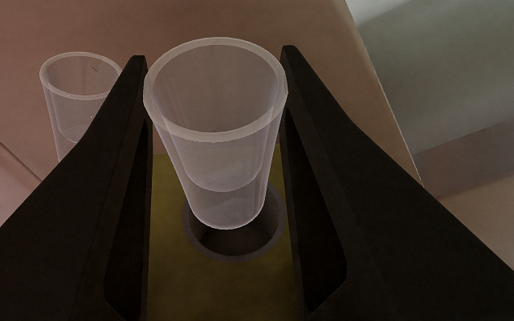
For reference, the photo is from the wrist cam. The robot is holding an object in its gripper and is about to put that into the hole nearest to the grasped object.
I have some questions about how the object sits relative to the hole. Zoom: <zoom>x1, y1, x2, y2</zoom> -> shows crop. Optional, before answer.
<zoom>110, 61, 370, 321</zoom>
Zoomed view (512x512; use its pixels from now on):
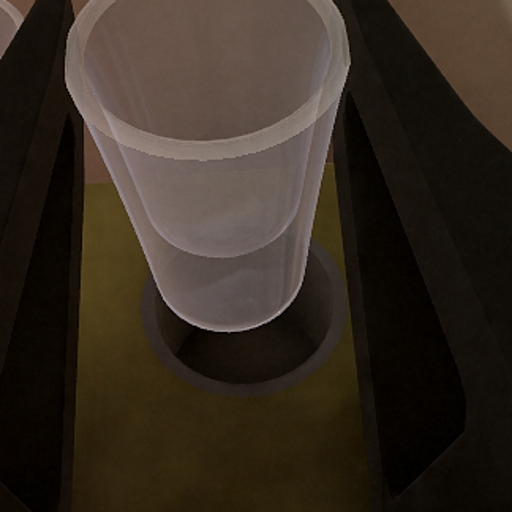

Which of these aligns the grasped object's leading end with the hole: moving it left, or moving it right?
right

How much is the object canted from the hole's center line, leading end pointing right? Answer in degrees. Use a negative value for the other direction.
+1

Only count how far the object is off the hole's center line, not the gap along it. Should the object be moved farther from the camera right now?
No

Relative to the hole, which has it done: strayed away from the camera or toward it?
away
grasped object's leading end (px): (230, 267)
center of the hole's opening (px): (244, 300)
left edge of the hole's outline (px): (154, 305)
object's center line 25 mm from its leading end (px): (221, 175)
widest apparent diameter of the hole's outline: 179 px
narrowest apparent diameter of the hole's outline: 157 px
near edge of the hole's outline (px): (249, 383)
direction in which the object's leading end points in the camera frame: [0.00, 0.59, 0.81]
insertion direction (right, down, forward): [-0.02, 0.58, 0.81]
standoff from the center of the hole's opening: 6.6 mm
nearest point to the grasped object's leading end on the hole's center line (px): (243, 280)
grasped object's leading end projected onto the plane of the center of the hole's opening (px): (231, 288)
